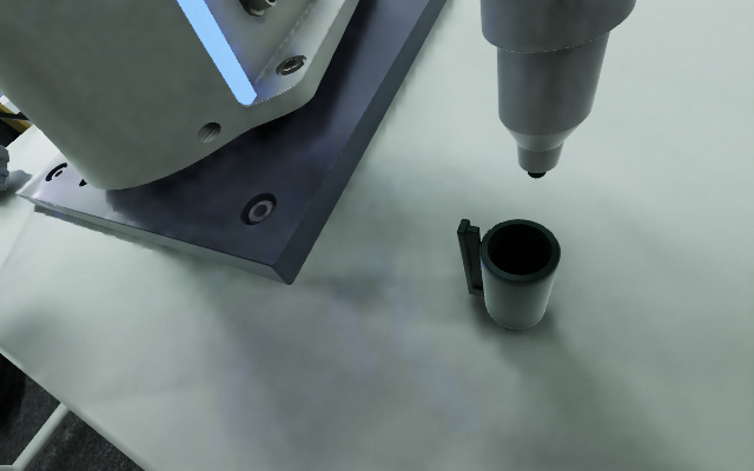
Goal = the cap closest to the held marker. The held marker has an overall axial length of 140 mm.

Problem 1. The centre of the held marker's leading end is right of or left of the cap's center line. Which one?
Right
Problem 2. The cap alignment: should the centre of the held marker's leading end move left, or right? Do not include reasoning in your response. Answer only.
Left
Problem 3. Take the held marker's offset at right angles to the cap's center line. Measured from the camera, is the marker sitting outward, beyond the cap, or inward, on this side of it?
Outward
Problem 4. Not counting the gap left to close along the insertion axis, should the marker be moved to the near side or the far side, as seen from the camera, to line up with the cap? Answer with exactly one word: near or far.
near
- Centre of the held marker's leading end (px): [536, 175]
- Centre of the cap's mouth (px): [518, 248]
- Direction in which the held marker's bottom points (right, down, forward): [0.30, 0.56, 0.77]
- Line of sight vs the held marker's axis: 43 degrees
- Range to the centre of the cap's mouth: 8.4 cm
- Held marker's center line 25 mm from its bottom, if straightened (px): [548, 53]
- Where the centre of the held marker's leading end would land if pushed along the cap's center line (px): [531, 224]
